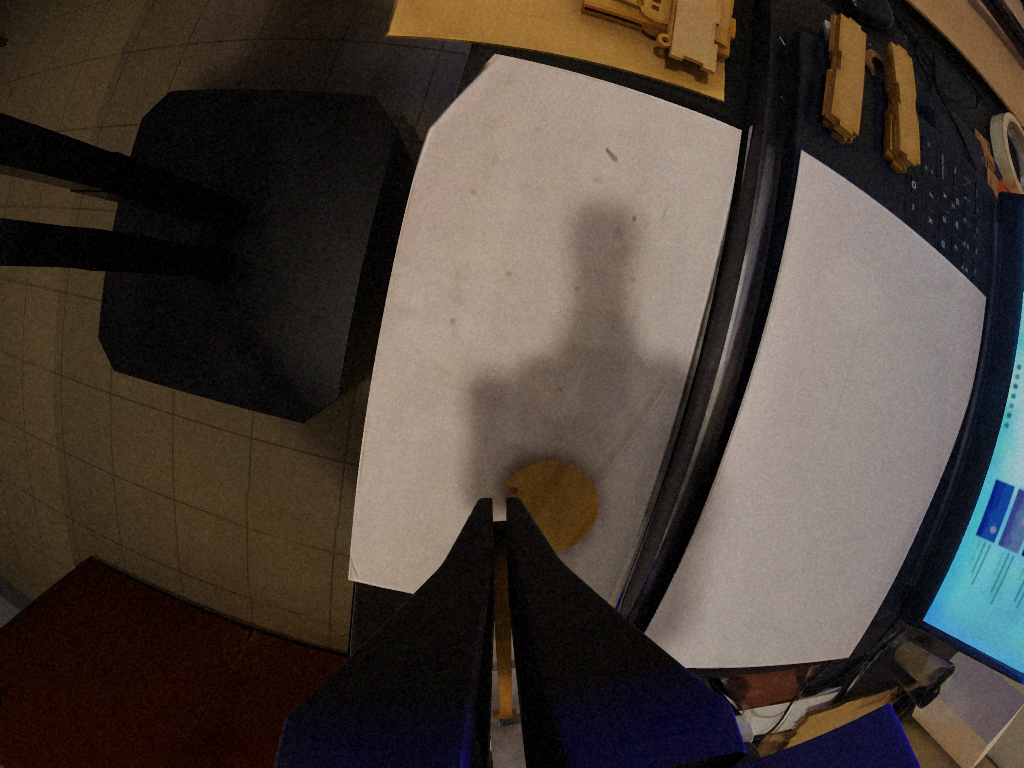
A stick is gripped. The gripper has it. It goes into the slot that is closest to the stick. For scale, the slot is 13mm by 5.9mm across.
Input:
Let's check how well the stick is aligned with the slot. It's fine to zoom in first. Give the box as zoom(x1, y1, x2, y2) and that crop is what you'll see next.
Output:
zoom(450, 650, 560, 760)
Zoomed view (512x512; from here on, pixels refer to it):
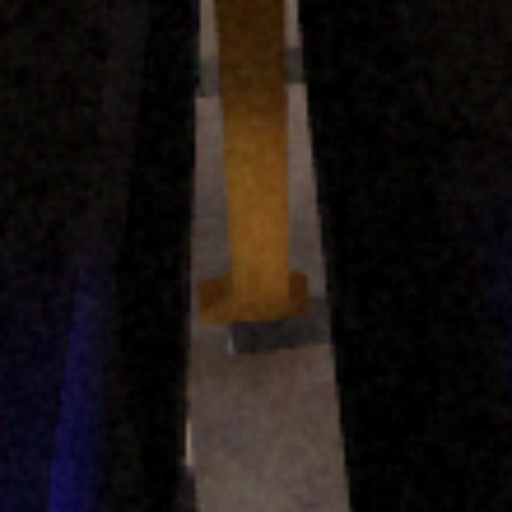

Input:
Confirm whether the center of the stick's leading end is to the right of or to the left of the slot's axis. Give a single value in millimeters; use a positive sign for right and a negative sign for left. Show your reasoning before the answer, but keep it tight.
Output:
Leading end at (255, 307), slot at (297, 323)
Gap along the axis ≈ 3.1 mm
Pushed straight in, it lands at (258, 326)
Its miss has a component of 38.9 px left
Scale that way ≈ 11.09 px/mm
Offset = 38.9 / 11.09 = 3.5 mm
Final answer: -3.5

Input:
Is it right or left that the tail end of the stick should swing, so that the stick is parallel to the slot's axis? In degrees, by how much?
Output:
Left, 3 deg

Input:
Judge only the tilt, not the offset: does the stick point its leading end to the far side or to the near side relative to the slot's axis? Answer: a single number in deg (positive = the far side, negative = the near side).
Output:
14
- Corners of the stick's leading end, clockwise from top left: (198, 297), (308, 288), (312, 315), (200, 325)
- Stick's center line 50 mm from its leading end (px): (242, 38)
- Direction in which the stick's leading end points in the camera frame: [0.01, 0.91, 0.41]
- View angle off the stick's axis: 24 deg
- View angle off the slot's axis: 38 deg
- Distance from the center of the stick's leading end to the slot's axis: 3.5 mm
